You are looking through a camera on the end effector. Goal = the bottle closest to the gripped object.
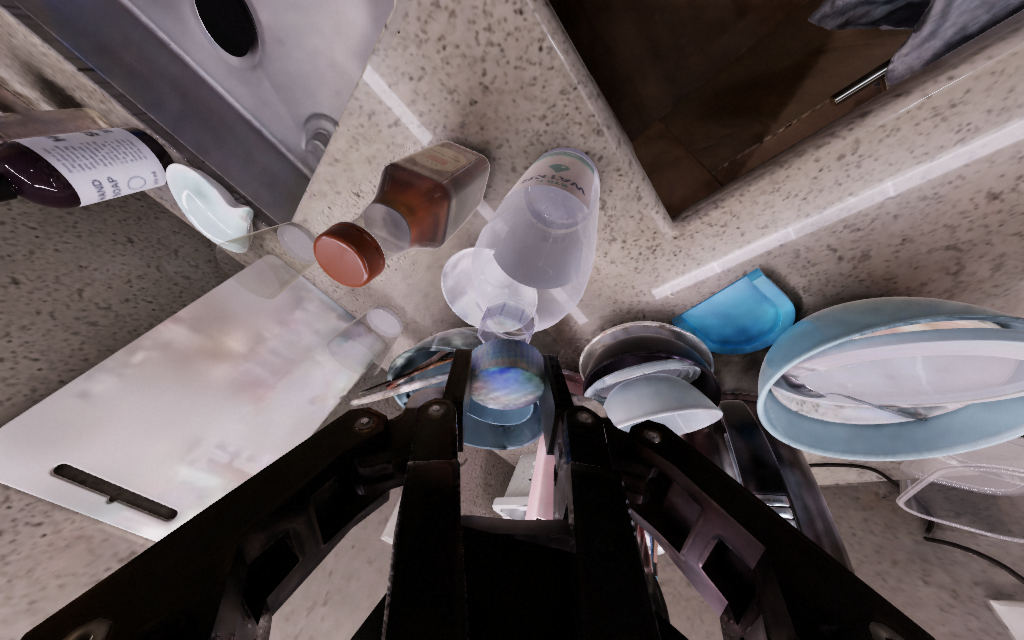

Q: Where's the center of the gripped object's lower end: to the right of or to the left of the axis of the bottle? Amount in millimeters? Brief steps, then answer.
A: Leading end at [506, 363], bottle at [503, 336]
Gap along the axis ≈ 17.4 mm
Pushed straight on, it lands at [515, 336]
Its miss has a component of 11.3 px right
Scale that way ≈ 2.04 px/mm
Offset = 11.3 / 2.04 = 5.5 mm
=> Right, 5.5 mm
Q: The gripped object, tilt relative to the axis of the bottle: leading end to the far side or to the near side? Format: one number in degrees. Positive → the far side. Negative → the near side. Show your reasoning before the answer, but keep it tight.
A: Leading end at [506, 363]
10 mm back along its center line: [505, 382]
If it were straight, that would be at [500, 380]
The difference has a component of 0.0 px to the far side
At about 1.44 px/mm, that's 0.0 / 1.44 = 0.0 mm
Its rear end leans asin(0.0 / 10) = 0° that way
=> 0
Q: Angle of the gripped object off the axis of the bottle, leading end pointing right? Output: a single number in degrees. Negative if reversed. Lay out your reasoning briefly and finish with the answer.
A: Leading end at [506, 363]
10 mm back along its center line: [505, 382]
If it were straight, that would be at [500, 380]
The difference has a component of 5.9 px right
At about 2.39 px/mm, that's 5.9 / 2.39 = 2.5 mm
Its rear end leans asin(2.5 / 10) = 14° that way, so its leading end points left
=> -14
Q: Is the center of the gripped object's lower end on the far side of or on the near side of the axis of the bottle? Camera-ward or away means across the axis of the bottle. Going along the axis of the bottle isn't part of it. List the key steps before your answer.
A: Leading end at [506, 363], bottle at [503, 336]
Gap along the axis ≈ 17.4 mm
Pushed straight on, it lands at [515, 336]
Its miss has a component of 4.3 px to the near side
Scale that way ≈ 1.43 px/mm
Offset = 4.3 / 1.43 = 3.0 mm
=> Near side
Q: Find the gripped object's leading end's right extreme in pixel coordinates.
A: [541, 369]
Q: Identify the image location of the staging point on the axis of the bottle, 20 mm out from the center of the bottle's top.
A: [491, 367]
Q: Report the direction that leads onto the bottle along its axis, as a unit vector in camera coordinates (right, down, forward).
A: [0.24, -0.63, 0.74]
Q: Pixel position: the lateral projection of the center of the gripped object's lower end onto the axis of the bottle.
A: [493, 362]
